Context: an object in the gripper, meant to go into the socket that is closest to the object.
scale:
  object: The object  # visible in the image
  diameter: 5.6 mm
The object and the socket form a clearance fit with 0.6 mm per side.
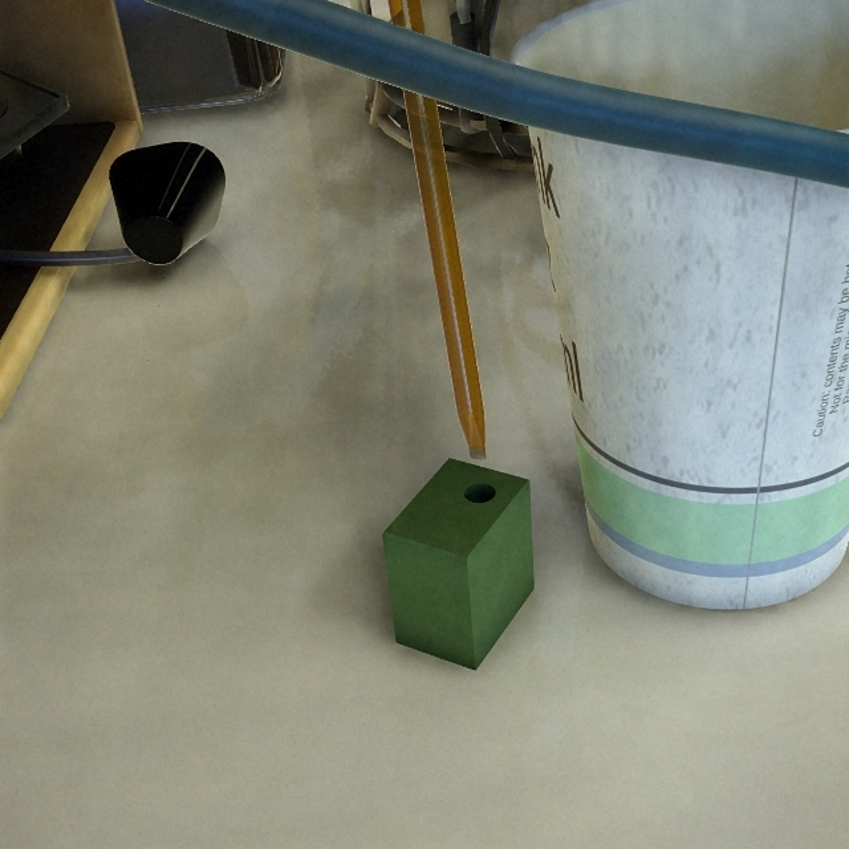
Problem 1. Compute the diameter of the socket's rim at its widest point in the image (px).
32 px
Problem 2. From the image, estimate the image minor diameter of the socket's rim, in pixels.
19 px
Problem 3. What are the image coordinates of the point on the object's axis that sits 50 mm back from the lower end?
[441, 228]
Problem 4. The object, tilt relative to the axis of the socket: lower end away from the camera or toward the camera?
Toward
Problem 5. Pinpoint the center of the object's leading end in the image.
[478, 457]
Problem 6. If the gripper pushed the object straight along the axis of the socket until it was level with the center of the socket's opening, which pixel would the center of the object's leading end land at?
[480, 495]
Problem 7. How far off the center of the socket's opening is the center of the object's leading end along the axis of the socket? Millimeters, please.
9.9 mm
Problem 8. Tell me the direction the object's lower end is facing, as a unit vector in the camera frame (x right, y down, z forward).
[0.16, 0.87, 0.46]
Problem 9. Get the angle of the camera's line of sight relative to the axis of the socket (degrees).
52.2°
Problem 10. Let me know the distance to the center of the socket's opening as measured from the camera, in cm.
27.4 cm
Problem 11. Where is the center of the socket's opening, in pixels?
[479, 493]
